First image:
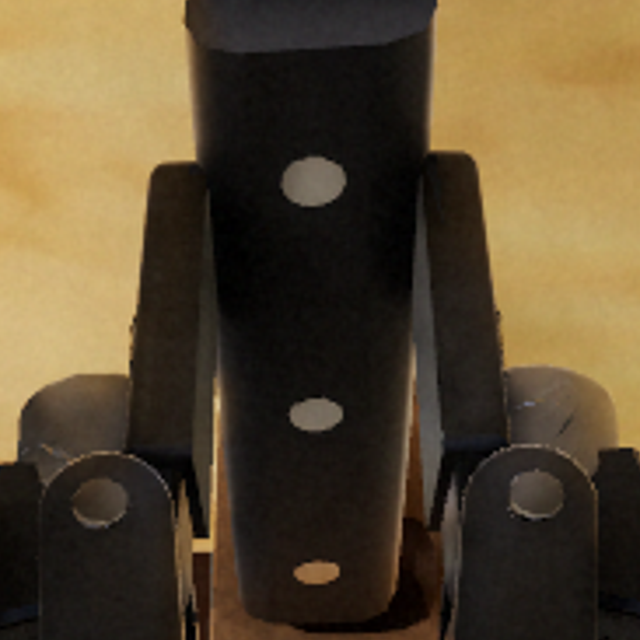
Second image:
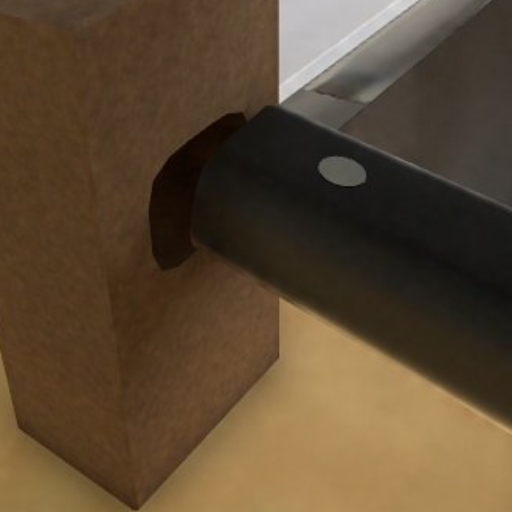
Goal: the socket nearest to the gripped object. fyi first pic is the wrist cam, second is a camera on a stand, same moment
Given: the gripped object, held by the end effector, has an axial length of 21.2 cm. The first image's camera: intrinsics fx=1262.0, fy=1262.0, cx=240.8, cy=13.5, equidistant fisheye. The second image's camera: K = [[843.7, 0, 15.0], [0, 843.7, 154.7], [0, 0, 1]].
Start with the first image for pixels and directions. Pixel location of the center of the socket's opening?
(353, 572)
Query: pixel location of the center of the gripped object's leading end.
(316, 573)
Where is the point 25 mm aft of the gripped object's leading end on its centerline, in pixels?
(314, 492)
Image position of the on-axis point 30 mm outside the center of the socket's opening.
(356, 504)
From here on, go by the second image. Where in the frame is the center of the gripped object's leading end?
(232, 172)
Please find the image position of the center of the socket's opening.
(202, 189)
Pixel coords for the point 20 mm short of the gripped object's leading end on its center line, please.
(341, 227)
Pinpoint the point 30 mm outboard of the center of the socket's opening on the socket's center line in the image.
(378, 253)
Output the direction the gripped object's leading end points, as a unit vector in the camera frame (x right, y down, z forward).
[-0.70, -0.42, 0.57]
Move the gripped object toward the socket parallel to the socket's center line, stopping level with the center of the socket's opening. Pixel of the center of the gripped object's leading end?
(224, 170)
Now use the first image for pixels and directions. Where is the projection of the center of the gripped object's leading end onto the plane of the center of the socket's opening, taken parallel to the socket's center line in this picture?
(316, 576)
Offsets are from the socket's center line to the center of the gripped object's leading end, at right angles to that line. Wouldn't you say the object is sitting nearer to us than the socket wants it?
Yes
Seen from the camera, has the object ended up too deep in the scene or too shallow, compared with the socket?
Too shallow
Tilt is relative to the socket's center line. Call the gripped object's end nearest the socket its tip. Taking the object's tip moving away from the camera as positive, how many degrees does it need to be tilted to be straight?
10°
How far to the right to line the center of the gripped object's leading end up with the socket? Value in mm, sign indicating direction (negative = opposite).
6
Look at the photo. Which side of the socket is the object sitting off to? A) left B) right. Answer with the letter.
A
